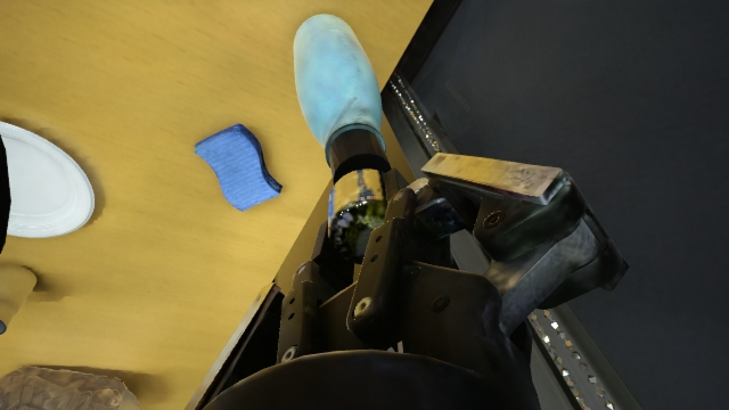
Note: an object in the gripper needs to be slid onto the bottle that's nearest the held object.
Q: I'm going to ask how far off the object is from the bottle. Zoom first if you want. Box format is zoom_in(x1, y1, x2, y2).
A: zoom_in(320, 140, 450, 270)
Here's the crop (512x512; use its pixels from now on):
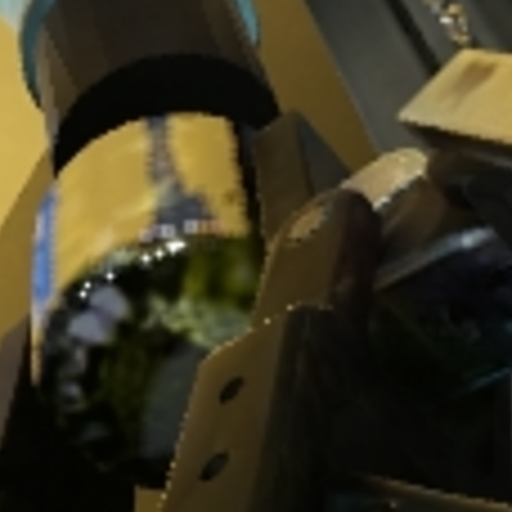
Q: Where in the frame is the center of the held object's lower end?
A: (180, 241)
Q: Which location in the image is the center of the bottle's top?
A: (170, 156)
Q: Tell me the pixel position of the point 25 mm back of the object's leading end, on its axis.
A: (194, 353)
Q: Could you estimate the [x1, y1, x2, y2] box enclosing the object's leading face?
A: [35, 113, 323, 356]
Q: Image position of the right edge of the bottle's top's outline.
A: (287, 123)
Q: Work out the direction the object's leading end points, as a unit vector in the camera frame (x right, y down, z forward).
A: [-0.07, -0.54, 0.84]
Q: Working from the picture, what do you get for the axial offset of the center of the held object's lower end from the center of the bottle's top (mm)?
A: 14.1 mm
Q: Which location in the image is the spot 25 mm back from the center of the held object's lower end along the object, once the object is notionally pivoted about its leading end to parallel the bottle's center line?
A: (215, 369)
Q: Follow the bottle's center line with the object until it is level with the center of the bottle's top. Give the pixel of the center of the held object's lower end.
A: (163, 180)
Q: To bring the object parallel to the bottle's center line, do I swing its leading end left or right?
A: left
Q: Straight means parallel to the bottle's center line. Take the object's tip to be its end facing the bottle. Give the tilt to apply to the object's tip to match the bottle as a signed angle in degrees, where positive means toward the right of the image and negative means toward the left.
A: -4°
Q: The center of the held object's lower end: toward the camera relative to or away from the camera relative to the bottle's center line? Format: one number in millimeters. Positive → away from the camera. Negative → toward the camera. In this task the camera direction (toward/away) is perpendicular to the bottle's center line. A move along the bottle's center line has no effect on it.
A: +3.8
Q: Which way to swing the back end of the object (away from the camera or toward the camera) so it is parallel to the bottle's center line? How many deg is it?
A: away, 7 deg
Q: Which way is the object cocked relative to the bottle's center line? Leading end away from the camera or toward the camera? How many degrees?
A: away, 7 deg
